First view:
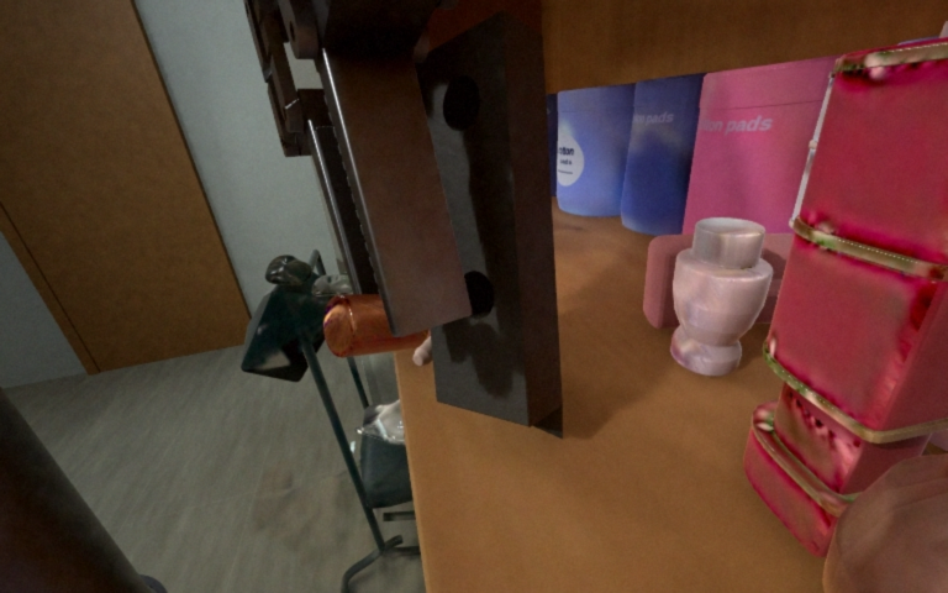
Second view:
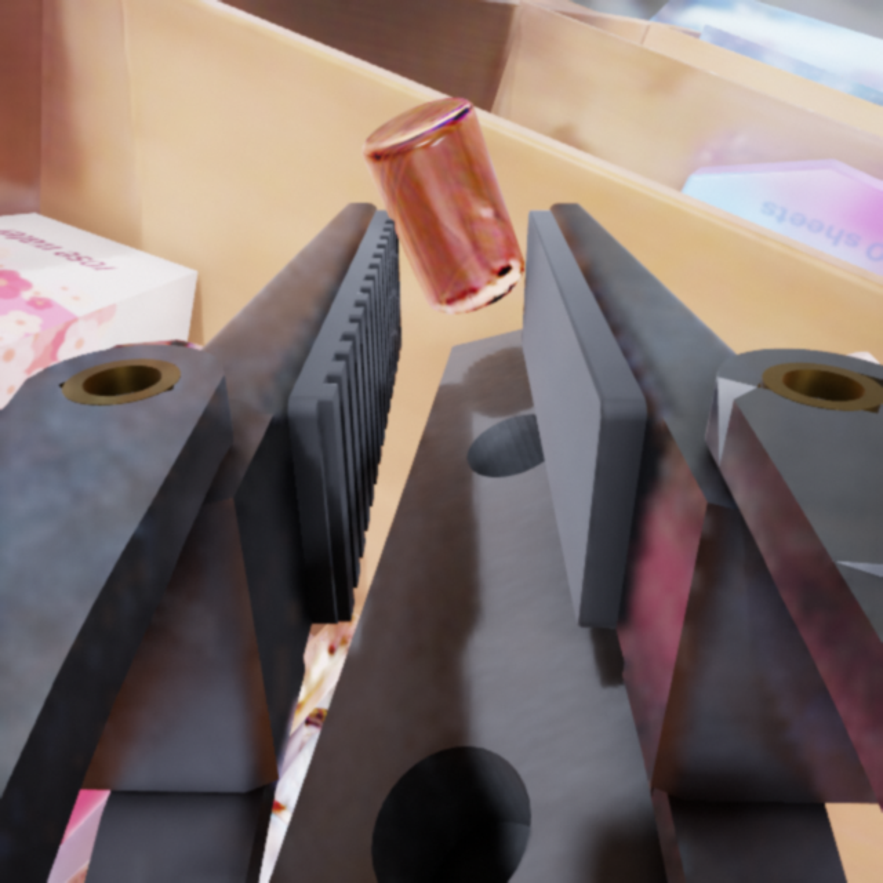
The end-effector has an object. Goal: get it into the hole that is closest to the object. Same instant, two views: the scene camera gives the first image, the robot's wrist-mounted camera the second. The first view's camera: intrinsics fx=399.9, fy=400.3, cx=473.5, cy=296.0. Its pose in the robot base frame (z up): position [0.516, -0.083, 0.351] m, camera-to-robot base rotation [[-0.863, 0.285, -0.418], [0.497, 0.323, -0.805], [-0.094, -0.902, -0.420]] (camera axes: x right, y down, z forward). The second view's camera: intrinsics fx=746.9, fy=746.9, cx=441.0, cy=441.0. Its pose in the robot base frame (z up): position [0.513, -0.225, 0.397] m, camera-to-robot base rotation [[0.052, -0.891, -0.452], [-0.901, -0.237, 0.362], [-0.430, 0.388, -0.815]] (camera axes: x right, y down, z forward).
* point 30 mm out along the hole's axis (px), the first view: (406, 309)
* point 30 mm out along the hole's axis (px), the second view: (450, 275)
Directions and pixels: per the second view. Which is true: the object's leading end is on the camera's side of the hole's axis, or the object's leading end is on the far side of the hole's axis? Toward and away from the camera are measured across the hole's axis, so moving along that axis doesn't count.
far side
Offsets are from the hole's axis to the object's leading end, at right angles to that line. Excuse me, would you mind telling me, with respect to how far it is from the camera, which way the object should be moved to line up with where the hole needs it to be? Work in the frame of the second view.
Nearer the camera
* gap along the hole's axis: 26.0 mm
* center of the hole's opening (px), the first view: (475, 295)
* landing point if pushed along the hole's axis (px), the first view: (472, 307)
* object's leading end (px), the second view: (476, 285)
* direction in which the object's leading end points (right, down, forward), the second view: [0.35, 0.71, 0.61]
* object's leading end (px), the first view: (414, 321)
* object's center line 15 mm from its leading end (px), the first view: (369, 324)
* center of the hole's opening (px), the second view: (514, 444)
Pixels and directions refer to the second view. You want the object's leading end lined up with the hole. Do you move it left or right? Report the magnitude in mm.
left, 3.0 mm
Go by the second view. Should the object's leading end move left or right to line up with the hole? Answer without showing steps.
left
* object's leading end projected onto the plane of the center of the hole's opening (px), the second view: (527, 427)
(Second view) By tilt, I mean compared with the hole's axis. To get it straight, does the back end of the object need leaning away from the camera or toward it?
Away from the camera
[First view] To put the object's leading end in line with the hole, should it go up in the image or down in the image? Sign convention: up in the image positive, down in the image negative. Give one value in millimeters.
3.8
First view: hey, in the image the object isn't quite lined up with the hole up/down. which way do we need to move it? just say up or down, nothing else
up
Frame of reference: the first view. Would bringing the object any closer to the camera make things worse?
No
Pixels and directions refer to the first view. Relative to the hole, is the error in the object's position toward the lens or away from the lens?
Away from the lens
